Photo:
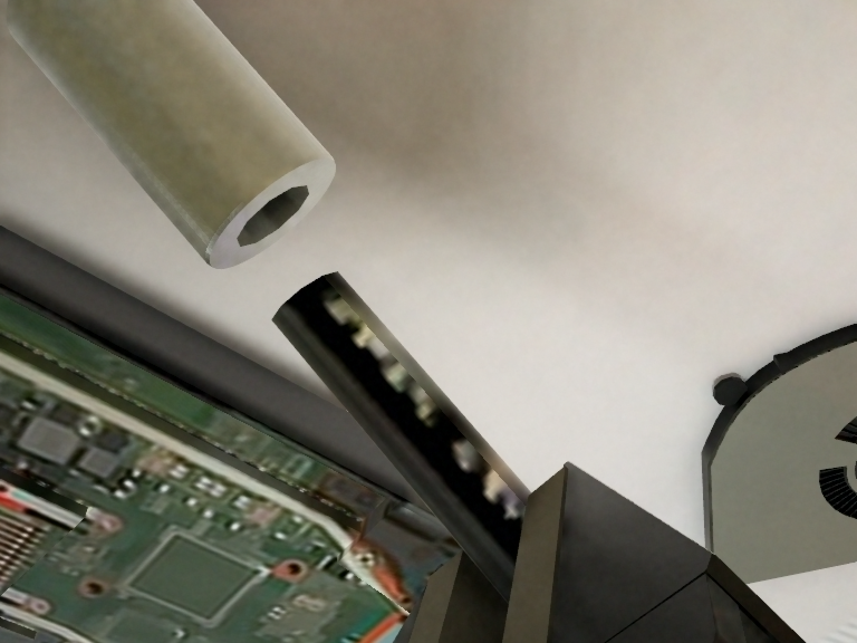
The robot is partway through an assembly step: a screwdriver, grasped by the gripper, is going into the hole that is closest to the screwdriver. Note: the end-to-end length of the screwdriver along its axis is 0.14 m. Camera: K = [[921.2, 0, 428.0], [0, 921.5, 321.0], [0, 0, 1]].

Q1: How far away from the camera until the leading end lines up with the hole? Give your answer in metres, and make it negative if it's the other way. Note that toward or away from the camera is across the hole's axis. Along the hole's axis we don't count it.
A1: 0.0026
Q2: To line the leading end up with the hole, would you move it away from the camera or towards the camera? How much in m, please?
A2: away, 0.0026 m
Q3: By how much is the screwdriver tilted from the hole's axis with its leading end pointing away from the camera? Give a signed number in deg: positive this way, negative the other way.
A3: -0.6
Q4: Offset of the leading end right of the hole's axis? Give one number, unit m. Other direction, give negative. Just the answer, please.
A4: -0.0036
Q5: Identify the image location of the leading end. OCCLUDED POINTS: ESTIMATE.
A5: (305, 295)
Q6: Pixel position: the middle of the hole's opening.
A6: (274, 215)
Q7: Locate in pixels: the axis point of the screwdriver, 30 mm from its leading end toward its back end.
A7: (469, 486)
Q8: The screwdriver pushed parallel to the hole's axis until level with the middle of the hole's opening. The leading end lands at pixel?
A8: (247, 229)
